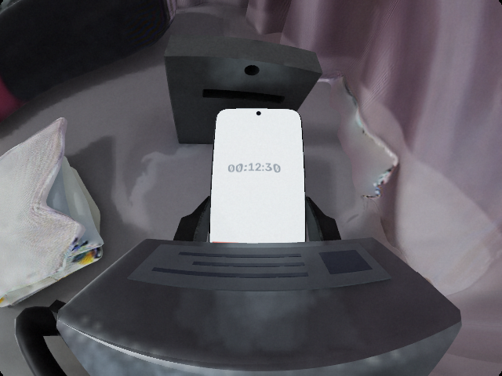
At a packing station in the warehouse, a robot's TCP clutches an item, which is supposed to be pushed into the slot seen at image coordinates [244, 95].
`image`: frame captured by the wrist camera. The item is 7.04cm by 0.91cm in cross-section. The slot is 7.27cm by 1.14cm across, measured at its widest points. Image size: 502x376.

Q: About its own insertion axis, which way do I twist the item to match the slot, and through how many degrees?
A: Clockwise, through 14 degrees.
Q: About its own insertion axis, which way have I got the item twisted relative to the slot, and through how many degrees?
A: Counterclockwise, through 14 degrees.
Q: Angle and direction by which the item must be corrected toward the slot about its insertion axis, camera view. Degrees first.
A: 14° clockwise
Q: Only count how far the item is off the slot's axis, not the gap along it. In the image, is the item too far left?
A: No
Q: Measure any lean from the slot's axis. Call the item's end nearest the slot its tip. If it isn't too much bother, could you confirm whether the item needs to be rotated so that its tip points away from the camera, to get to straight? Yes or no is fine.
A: Yes
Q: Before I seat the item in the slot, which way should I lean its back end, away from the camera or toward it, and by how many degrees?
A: Toward the camera, by 5 degrees.
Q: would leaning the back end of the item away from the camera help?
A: no
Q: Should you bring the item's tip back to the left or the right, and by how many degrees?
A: The left, 4°
